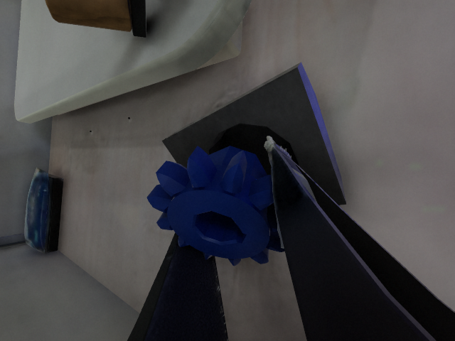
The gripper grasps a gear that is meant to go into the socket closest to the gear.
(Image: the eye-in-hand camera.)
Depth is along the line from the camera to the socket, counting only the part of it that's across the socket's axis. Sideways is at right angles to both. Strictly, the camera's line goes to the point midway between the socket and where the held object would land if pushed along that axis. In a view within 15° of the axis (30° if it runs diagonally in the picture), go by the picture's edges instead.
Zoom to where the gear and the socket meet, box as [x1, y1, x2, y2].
[150, 70, 350, 270]
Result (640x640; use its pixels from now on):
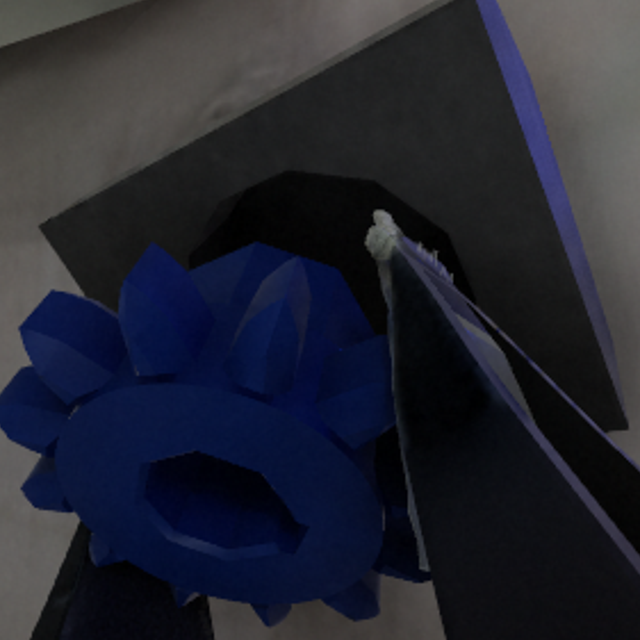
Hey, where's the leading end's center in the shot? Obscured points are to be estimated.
[271, 330]
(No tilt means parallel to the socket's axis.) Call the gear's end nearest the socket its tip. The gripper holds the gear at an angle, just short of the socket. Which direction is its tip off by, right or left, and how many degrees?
Left, 8 degrees
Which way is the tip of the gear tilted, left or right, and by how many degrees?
Left, 8 degrees
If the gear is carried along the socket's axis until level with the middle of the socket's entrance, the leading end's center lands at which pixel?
[298, 287]
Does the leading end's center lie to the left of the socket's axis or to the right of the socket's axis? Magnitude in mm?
5 mm left
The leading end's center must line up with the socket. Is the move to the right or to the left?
right
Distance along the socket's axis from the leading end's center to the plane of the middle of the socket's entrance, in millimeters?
13 mm
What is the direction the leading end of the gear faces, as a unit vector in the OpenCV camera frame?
[0.23, -0.59, 0.78]
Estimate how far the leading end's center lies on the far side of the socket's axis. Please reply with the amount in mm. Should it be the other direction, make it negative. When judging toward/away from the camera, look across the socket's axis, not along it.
-2
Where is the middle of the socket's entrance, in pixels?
[320, 314]
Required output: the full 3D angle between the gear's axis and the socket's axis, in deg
8
